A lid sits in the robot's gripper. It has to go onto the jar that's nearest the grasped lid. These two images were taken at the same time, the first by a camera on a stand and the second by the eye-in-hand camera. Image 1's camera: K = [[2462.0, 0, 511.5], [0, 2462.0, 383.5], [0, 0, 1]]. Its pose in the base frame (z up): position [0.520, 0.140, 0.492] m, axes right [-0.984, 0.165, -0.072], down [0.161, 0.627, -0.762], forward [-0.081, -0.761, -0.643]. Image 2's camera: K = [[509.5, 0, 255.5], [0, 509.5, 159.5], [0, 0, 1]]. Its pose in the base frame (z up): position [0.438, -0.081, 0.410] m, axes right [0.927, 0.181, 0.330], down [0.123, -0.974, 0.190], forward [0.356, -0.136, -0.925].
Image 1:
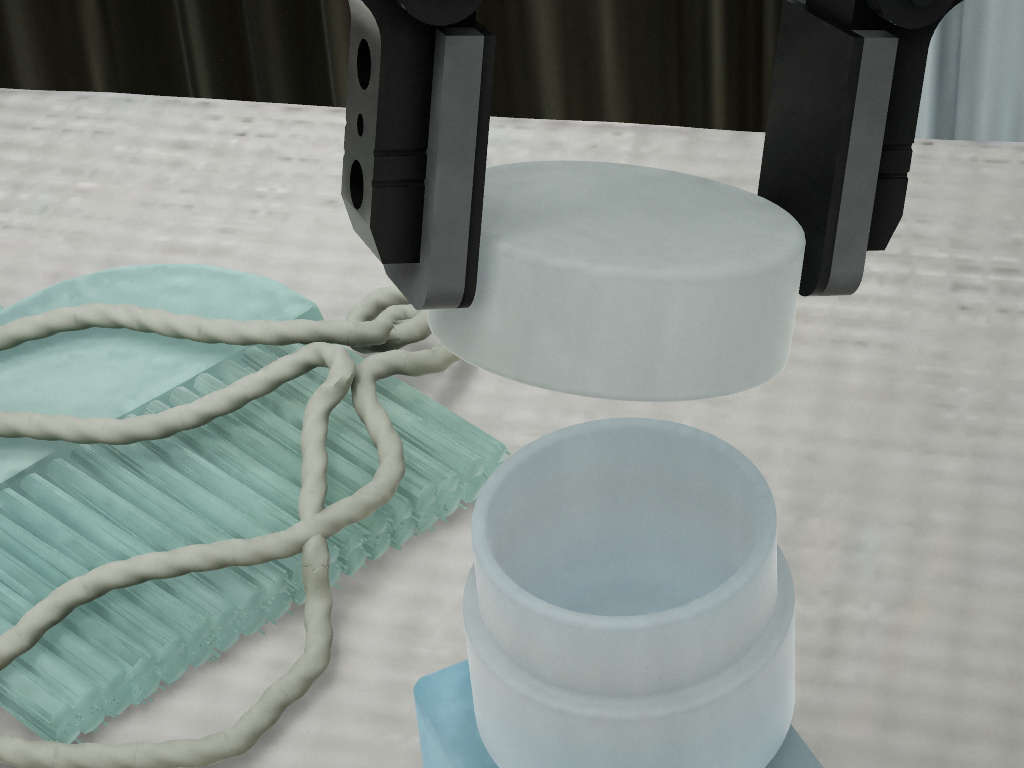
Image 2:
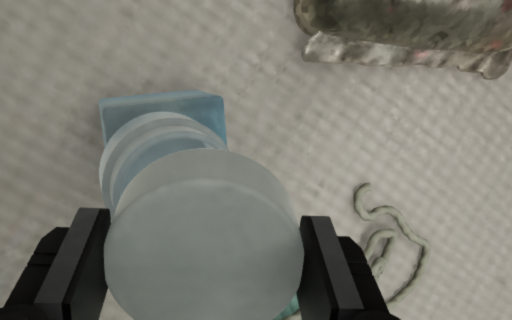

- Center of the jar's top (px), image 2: (181, 196)

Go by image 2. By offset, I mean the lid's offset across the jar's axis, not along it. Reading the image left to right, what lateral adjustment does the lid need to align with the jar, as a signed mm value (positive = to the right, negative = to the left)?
-0.6 mm

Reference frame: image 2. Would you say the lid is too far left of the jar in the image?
No
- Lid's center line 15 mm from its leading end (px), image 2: (205, 261)
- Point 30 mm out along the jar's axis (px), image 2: (201, 223)

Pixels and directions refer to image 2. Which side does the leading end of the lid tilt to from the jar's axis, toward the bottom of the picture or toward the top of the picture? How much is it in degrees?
Up, 15°
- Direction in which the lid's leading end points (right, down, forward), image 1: [-0.09, 0.93, 0.36]
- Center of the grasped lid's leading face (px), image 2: (206, 228)
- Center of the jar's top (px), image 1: (623, 515)
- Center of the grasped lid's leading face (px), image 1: (607, 336)
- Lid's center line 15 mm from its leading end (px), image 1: (619, 233)

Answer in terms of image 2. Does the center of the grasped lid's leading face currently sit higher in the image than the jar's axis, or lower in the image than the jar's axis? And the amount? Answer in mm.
Lower, 0.2 mm
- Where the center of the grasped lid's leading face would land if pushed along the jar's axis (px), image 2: (183, 196)
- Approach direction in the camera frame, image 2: [-0.33, -0.19, 0.92]
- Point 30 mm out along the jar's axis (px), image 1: (613, 359)
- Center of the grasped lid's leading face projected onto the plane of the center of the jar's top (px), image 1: (618, 515)
